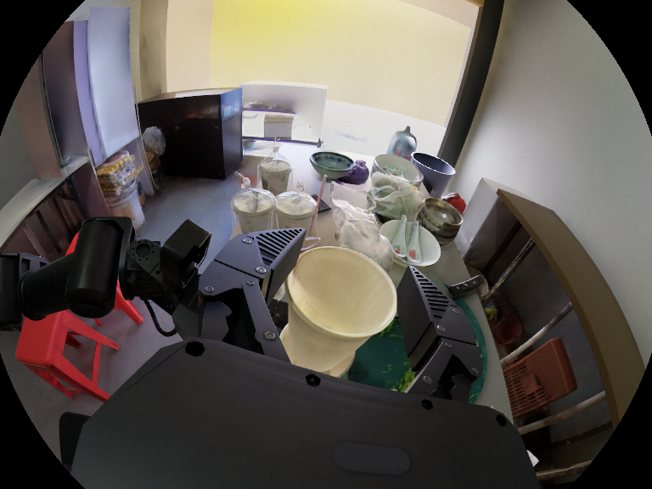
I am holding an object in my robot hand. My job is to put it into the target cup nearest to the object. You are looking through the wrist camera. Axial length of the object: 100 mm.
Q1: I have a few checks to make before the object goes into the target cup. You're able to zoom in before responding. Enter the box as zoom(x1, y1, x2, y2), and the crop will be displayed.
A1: zoom(200, 250, 400, 450)
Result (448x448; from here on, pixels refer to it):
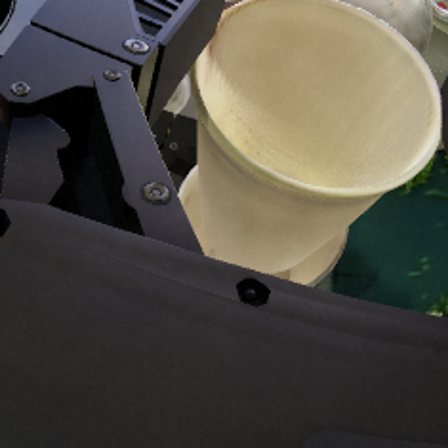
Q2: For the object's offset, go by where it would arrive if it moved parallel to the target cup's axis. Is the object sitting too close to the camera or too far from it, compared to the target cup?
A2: Too close
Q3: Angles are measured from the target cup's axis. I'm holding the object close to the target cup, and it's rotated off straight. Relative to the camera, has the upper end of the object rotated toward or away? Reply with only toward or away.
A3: away
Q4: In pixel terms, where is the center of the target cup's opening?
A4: (262, 215)
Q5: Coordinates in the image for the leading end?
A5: (260, 220)
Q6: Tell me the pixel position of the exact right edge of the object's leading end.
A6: (316, 236)
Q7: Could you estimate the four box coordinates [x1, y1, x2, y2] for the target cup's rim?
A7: [178, 144, 343, 294]
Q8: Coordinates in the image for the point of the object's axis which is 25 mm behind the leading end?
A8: (272, 194)
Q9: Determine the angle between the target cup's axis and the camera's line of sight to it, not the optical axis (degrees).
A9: 22.7
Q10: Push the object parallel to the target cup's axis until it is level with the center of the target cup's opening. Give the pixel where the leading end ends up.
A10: (259, 223)
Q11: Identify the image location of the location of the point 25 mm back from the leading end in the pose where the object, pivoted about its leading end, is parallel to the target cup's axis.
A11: (266, 198)
